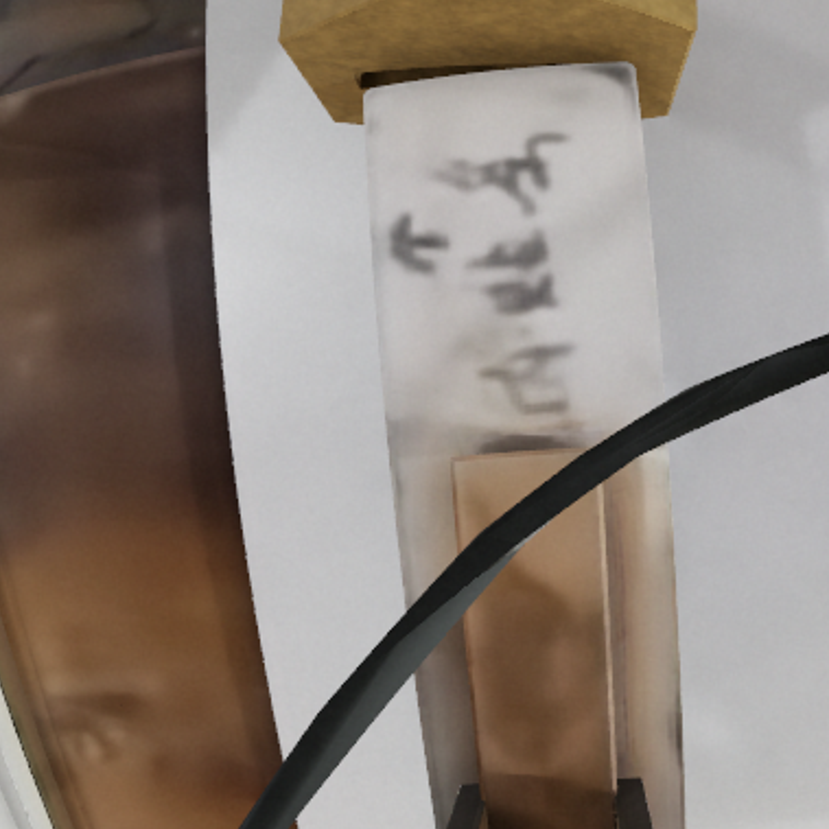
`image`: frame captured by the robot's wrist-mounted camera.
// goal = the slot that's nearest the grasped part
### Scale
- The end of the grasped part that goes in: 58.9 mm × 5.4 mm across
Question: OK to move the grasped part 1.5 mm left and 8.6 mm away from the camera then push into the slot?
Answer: No. Swing the grasped part's back end 5° left, pivoting on its leading end. Then make that move, and guide it straight in.
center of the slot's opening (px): (492, 72)
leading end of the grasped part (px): (498, 74)
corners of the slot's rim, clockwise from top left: (351, 73), (632, 66), (629, 82), (360, 89)
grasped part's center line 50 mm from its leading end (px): (511, 276)
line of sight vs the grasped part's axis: 63°
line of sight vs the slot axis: 63°
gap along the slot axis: 4.7 mm
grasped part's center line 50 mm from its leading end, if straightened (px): (492, 277)
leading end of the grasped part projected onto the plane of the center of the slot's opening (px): (499, 57)
